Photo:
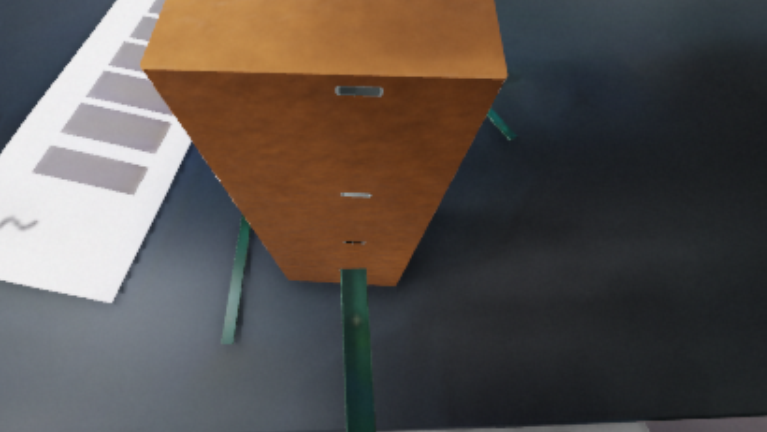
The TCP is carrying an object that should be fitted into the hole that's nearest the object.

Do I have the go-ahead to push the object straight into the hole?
No. Swing the object's tail end 5° to the left and 7° nearer to the camera, pivoting on its leading end. Twist it 3° anticlockwise, as seen from its tail end. Then slide it straight in.
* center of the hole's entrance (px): (356, 195)
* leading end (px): (353, 268)
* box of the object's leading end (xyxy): [340, 268, 366, 269]
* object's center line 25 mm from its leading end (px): (360, 414)
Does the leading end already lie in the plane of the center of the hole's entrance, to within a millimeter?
no
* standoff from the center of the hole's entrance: 16.1 mm
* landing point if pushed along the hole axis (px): (356, 194)
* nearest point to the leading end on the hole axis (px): (352, 268)
